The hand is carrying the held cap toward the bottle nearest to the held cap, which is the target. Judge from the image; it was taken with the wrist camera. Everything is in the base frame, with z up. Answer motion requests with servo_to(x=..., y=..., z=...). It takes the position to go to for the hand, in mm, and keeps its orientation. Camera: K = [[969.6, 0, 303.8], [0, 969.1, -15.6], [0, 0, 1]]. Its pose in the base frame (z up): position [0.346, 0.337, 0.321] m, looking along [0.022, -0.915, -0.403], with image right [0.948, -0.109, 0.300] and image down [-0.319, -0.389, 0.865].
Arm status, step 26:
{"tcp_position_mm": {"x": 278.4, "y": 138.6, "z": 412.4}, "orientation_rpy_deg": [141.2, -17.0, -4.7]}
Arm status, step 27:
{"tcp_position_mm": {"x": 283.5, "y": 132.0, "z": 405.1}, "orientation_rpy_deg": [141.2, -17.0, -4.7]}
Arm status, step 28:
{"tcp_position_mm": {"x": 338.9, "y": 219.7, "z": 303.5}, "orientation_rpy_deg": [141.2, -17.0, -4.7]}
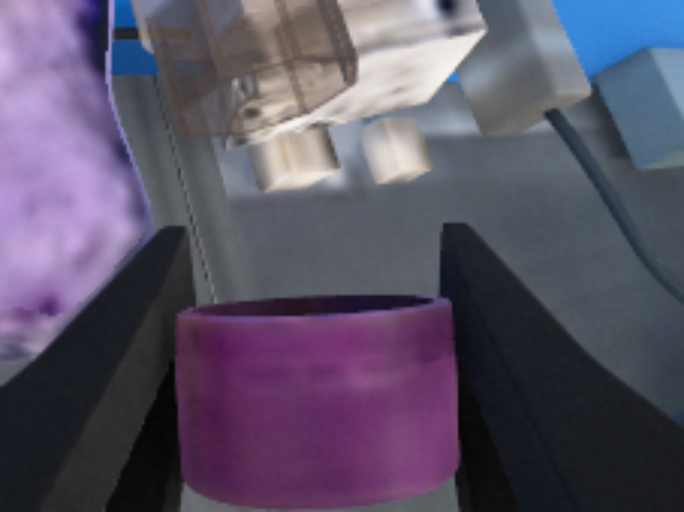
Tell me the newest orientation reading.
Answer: [141.2, -17.0, -4.7]

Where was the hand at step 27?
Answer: {"x": 283.5, "y": 132.0, "z": 405.1}

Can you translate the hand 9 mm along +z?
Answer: servo_to(x=338.9, y=219.7, z=312.5)

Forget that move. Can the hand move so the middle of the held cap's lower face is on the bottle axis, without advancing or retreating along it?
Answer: servo_to(x=340.7, y=216.9, z=303.5)
